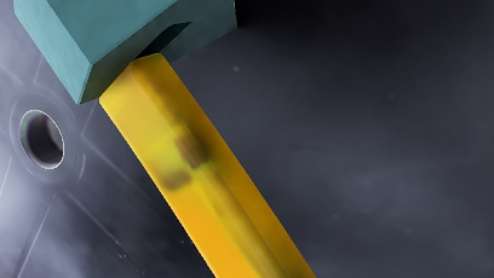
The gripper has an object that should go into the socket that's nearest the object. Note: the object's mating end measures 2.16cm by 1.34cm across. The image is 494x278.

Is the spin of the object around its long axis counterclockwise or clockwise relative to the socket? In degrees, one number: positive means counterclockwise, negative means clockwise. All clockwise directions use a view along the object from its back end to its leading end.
5
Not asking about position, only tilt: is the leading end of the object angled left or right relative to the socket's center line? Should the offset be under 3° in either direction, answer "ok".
ok
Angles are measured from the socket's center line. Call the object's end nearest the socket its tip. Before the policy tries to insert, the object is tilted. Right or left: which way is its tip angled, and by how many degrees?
Right, 2 degrees
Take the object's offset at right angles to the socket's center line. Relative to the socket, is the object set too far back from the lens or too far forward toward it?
Too far forward toward the lens, 3.1 mm.
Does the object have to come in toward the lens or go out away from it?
out
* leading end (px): [125, 74]
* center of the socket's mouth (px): [154, 49]
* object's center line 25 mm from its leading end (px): [172, 146]
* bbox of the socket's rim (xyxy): [117, 21, 192, 76]
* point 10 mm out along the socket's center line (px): [173, 76]
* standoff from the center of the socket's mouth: 1.7 mm
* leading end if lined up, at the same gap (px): [157, 53]
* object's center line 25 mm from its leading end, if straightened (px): [175, 144]
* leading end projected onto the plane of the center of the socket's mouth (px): [122, 69]
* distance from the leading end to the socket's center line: 11.5 mm
